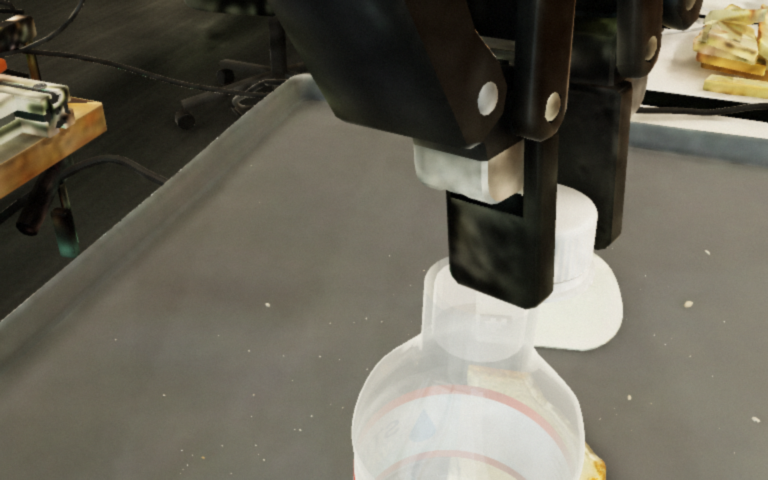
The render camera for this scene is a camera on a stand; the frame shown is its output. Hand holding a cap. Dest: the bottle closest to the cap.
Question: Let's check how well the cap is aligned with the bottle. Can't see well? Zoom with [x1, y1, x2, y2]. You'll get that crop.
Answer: [400, 170, 690, 460]
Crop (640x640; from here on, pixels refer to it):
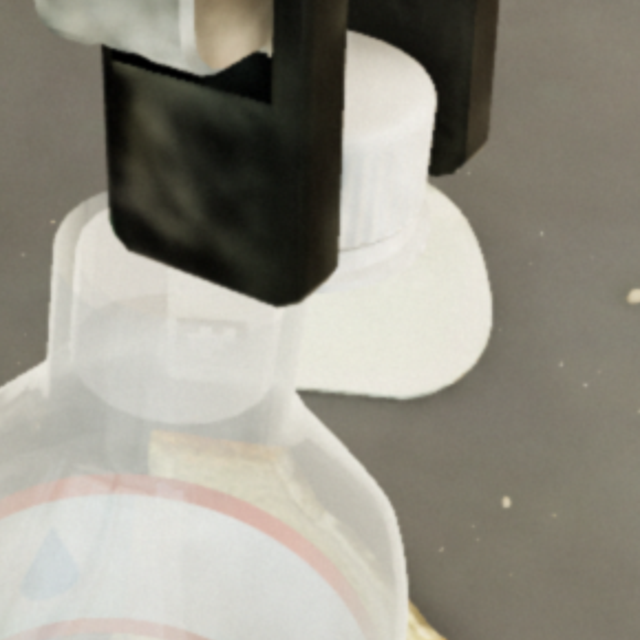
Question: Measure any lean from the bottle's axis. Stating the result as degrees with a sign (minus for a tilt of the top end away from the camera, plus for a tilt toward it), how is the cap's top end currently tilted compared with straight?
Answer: -2°
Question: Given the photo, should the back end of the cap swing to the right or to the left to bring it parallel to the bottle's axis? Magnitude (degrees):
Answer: Right, 3 deg
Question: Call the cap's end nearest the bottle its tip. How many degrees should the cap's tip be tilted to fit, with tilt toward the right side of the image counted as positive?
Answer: -3°
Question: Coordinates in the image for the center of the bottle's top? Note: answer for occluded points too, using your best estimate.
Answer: [183, 254]
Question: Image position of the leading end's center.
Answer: [292, 219]
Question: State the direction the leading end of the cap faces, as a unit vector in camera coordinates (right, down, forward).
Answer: [0.03, 0.86, 0.51]
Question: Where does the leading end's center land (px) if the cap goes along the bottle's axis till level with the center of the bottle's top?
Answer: [286, 256]
